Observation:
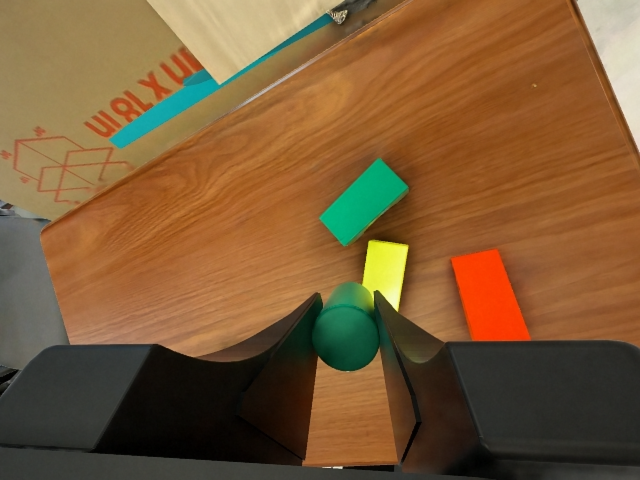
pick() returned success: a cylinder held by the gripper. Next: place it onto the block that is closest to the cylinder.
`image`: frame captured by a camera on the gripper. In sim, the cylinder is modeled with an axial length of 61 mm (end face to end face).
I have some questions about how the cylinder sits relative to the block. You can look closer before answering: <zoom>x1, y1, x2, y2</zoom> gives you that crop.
<zoom>230, 190, 440, 400</zoom>
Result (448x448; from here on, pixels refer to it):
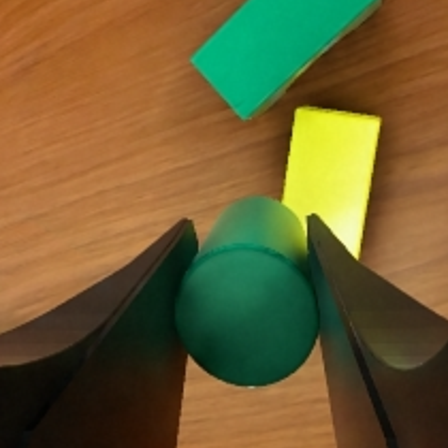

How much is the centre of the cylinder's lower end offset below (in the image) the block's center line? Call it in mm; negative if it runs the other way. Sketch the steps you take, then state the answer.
Leading end at x=258, y=243, block at x=324, y=198
Gap along the axis ≈ 30.4 mm
Pushed straight on, it lands at x=277, y=219
Its miss has a component of 24.1 px down in the image
Scale that way ≈ 2.77 px/mm
Offset = 24.1 / 2.77 = 8.7 mm
=> 8.7

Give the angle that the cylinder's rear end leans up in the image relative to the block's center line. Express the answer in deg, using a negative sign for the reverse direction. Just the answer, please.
2

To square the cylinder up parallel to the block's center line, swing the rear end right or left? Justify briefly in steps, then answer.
Leading end at x=258, y=243
50 mm back along its center line: x=250, y=303
If it were straight, that would be at x=209, y=307
The difference has a component of 40.3 px right
At about 4.33 px/mm, that's 40.3 / 4.33 = 9.3 mm
Its rear end leans asin(9.3 / 50) = 11° that way, so its leading end points left
=> left

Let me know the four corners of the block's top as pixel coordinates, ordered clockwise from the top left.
x=295, y=107, x=380, y=120, x=353, y=291, x=271, y=271

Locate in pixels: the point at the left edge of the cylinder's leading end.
x=210, y=241

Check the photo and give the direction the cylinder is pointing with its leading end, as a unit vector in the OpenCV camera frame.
[0.15, -0.03, 0.99]

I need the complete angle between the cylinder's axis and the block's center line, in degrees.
11 degrees
